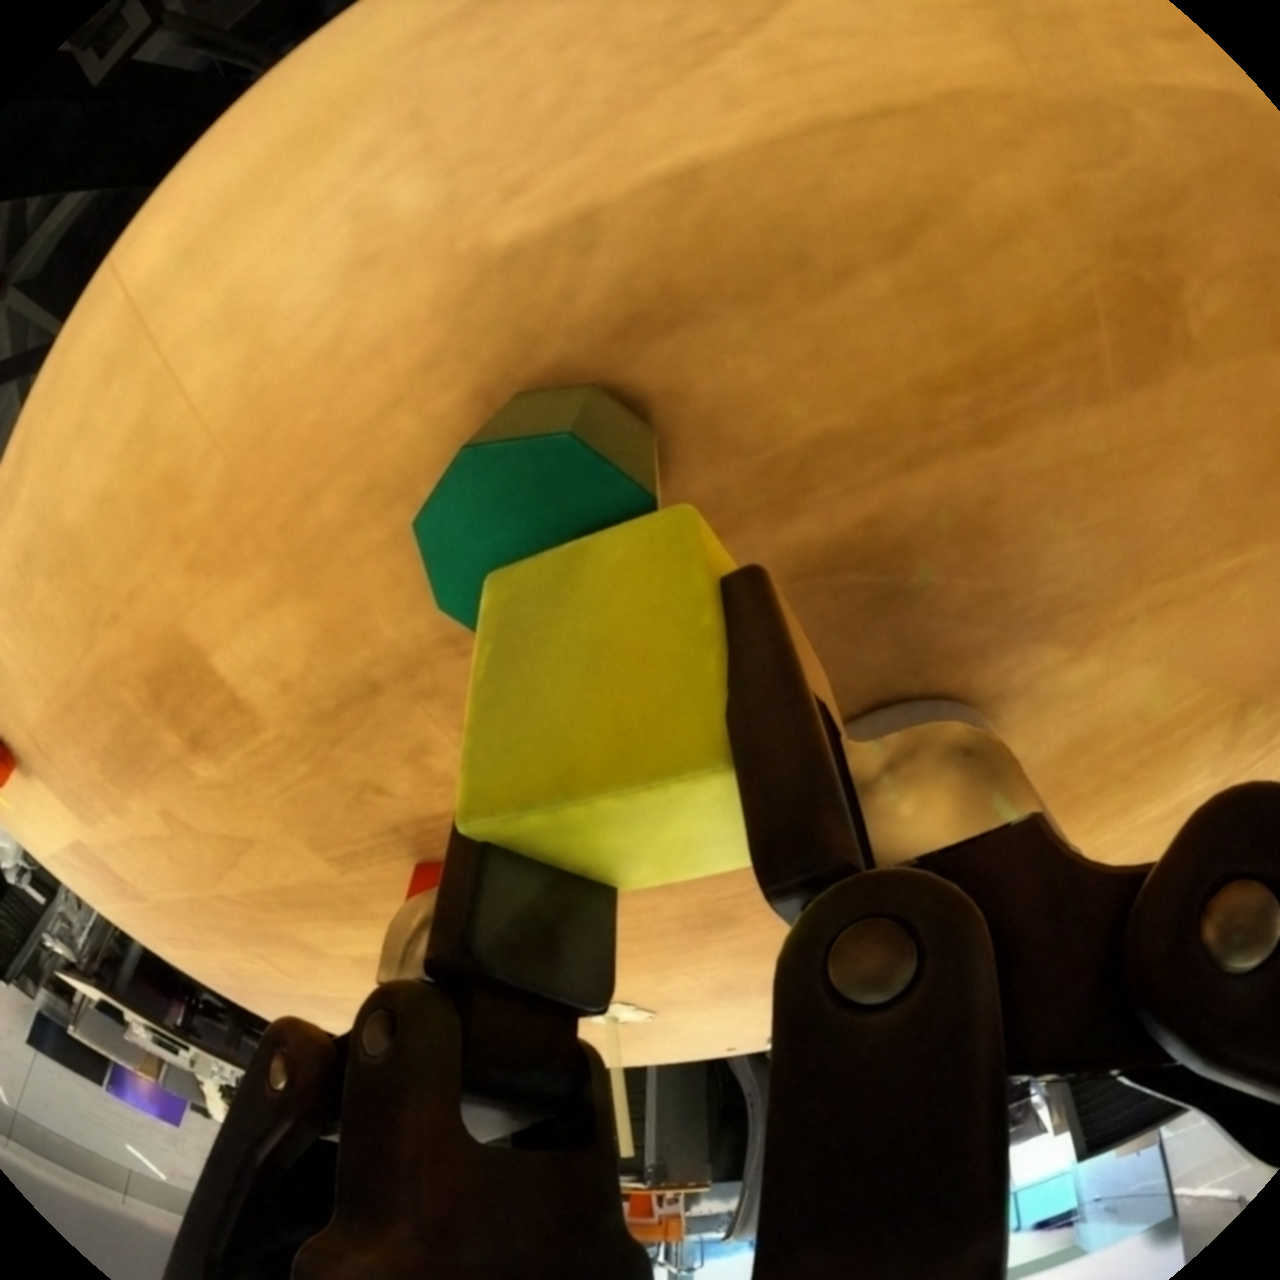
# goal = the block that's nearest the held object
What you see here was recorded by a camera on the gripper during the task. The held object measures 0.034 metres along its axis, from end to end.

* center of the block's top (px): [536, 557]
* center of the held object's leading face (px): [640, 602]
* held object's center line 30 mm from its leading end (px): [663, 809]
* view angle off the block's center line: 30°
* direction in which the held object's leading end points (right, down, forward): [-0.08, -0.76, 0.64]
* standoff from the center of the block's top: 9.5 mm
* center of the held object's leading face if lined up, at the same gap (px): [524, 590]

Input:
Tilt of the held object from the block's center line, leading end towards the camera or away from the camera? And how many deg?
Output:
towards, 12°

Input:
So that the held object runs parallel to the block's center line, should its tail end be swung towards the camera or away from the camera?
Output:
towards

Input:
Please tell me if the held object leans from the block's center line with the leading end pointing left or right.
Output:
left

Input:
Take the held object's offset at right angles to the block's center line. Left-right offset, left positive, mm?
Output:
-15.7 mm

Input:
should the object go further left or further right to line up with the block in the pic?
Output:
further left
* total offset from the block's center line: 15.7 mm
